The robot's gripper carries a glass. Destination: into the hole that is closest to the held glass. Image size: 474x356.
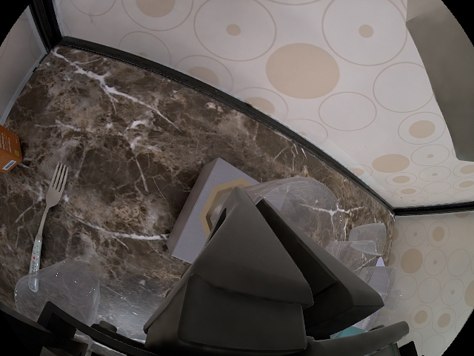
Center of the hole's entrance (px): (239, 218)
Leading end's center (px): (243, 219)
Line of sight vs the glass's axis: 24°
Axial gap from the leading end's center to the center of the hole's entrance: 9 mm
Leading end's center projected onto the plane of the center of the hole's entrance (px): (239, 218)
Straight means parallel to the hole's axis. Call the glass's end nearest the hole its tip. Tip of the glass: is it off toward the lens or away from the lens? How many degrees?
Away from the lens, 6°
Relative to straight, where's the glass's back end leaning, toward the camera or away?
It's leaning toward the camera.
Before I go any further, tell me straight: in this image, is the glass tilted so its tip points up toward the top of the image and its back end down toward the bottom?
Yes
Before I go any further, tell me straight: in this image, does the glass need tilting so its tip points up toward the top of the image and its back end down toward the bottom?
No
